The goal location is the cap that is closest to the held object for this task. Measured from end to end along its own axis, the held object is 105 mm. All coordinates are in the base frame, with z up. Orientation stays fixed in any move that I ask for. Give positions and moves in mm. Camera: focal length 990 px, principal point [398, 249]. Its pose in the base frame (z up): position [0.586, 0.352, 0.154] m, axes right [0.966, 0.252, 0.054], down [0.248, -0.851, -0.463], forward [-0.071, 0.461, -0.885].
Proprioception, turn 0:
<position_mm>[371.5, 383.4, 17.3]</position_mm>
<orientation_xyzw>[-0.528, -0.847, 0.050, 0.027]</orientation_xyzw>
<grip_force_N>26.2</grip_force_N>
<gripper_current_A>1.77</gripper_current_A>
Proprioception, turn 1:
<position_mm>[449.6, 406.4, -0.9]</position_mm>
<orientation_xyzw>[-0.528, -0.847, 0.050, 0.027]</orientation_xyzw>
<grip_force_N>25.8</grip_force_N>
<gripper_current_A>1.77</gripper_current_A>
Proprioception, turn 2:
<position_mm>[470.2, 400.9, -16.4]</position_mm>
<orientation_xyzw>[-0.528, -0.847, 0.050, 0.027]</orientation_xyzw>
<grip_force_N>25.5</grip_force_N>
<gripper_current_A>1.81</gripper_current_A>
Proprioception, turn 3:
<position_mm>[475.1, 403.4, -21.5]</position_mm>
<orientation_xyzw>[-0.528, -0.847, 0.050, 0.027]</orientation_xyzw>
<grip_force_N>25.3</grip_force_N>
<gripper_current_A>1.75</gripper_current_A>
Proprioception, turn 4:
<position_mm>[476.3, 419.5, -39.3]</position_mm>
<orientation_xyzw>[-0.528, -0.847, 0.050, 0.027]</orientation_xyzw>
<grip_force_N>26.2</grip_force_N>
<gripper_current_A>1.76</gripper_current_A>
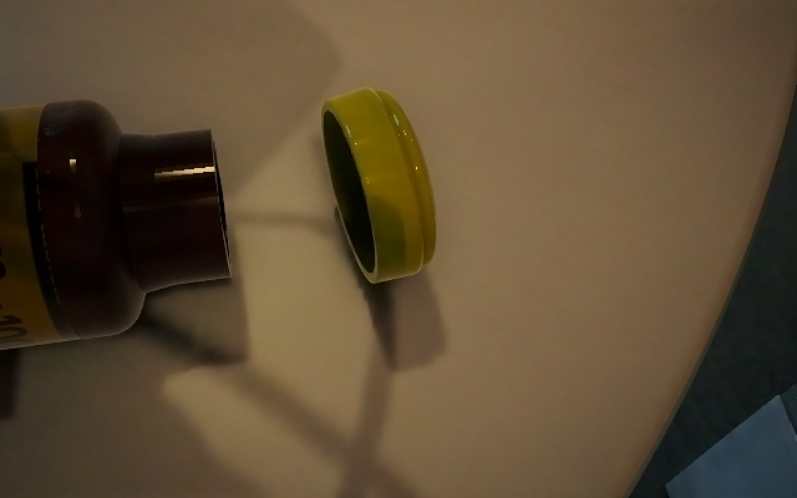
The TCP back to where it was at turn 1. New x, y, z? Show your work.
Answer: Now at [476.3, 419.5, -39.3]
Move by [-26.7, -13.1, 38.4]
x: 476.3 - 26.7 = 449.6
y: 419.5 - 13.1 = 406.4
z: -39.3 + 38.4 = -0.9
=> [449.6, 406.4, -0.9]
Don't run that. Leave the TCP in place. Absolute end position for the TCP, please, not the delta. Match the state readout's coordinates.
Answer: [476.3, 419.5, -39.3]
